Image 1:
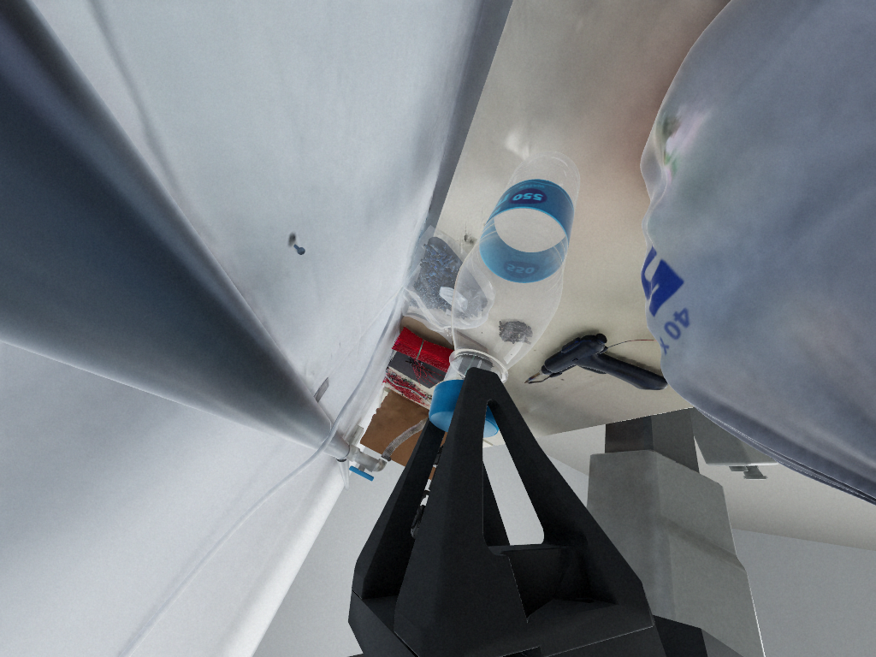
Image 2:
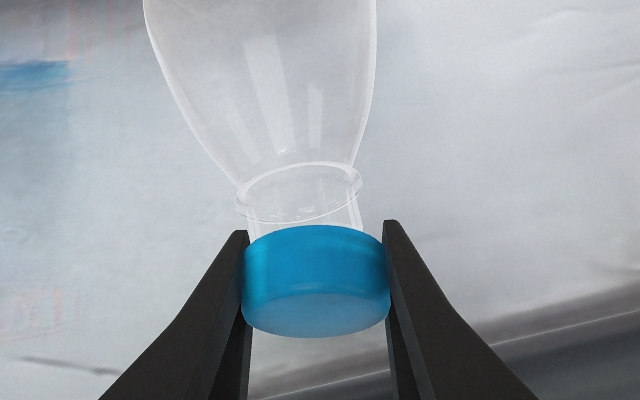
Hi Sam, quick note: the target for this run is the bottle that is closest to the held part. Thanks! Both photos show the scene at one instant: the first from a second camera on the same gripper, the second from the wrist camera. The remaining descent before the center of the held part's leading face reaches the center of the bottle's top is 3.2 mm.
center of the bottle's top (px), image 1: [469, 390]
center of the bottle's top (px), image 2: [309, 245]
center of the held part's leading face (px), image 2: [314, 257]

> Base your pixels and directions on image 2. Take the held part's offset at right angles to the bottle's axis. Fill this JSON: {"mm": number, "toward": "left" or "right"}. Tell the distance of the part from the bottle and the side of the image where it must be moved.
{"mm": 0.6, "toward": "left"}

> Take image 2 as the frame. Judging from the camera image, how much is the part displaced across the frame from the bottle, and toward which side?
0.6 mm toward the right
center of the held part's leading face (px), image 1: [467, 396]
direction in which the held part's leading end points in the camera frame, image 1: [0.21, -0.75, 0.63]
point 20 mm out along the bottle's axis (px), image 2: [326, 331]
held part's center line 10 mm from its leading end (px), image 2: [315, 299]
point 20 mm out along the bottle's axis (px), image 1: [455, 429]

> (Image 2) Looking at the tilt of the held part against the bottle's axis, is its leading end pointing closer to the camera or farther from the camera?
farther

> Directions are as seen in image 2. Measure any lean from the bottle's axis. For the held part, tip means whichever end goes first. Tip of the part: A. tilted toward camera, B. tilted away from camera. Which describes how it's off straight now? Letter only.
B
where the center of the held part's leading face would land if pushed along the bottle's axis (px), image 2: [311, 244]
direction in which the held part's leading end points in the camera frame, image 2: [-0.03, -0.85, 0.52]

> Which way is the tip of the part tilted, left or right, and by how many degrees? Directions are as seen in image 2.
Right, 9 degrees

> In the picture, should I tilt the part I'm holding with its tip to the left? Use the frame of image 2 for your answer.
Yes
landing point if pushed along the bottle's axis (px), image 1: [469, 390]
